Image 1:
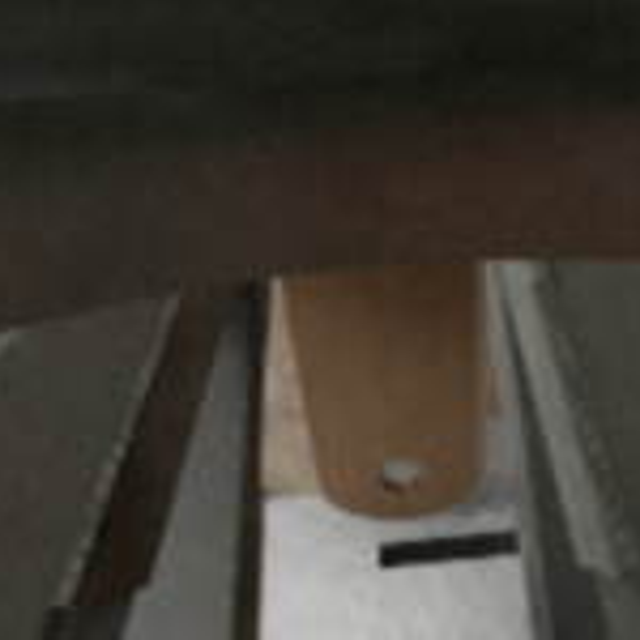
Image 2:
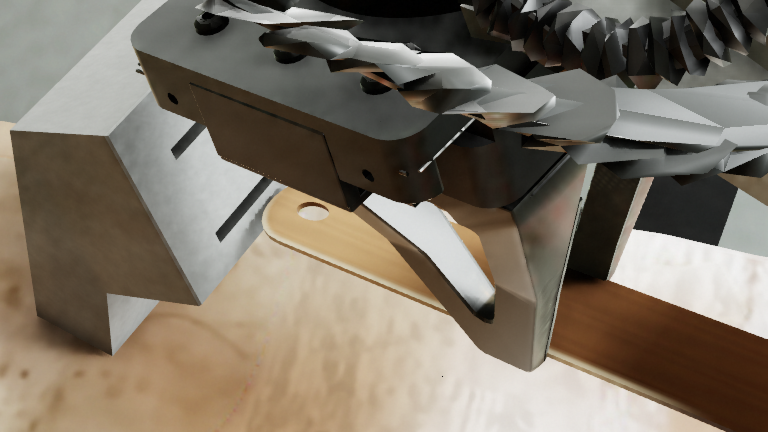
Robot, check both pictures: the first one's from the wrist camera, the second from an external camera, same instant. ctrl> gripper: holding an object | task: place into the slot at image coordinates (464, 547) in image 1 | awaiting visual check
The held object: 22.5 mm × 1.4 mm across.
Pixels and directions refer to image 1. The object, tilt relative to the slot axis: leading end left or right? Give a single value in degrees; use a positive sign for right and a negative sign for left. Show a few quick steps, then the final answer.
Leading end at (405, 515)
50 mm back along its center line: (387, 318)
If it were straight, that would be at (305, 376)
The difference has a component of 78.4 px right
At about 8.65 px/mm, that's 78.4 / 8.65 = 9.1 mm
Its tail end leans asin(9.1 / 50) = 10° that way, so its leading end points left
Final answer: -10
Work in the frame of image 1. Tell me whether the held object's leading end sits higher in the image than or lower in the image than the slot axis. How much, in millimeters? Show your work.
Leading end at (405, 515), slot at (464, 547)
Gap along the axis ≈ 1.5 mm
Pushed straight in, it lands at (408, 518)
Its miss has a component of 32.8 px up in the image
Scale that way ≈ 7.94 px/mm
Offset = 32.8 / 7.94 = 4.1 mm
Final answer: Higher, 4.1 mm
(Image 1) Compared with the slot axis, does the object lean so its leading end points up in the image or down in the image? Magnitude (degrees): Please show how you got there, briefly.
Leading end at (405, 515)
50 mm back along its center line: (387, 318)
If it were straight, that would be at (305, 376)
The difference has a component of 54.1 px up in the image
At about 8.85 px/mm, that's 54.1 / 8.85 = 6.1 mm
Its tail end leans asin(6.1 / 50) = 7° that way, so its leading end points down in the image
Final answer: Down, 7°
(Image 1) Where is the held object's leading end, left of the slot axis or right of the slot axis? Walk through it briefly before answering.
Leading end at (405, 515), slot at (464, 547)
Gap along the axis ≈ 1.5 mm
Pushed straight in, it lands at (408, 518)
Its miss has a component of 55.3 px left
Scale that way ≈ 7.05 px/mm
Offset = 55.3 / 7.05 = 7.8 mm
Final answer: Left
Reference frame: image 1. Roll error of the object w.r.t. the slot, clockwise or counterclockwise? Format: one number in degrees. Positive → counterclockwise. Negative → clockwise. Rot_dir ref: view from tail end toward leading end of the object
1
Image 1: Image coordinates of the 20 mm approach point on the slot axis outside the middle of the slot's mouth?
(434, 501)
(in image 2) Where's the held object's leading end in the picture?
(275, 198)
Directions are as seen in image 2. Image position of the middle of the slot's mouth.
(246, 204)
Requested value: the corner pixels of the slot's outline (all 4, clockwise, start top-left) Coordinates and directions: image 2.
(271, 167), (276, 177), (220, 243), (215, 233)
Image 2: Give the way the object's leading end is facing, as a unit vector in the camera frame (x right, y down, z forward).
[-0.72, -0.28, 0.63]
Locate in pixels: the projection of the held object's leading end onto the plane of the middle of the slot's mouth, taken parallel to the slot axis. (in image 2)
(270, 197)
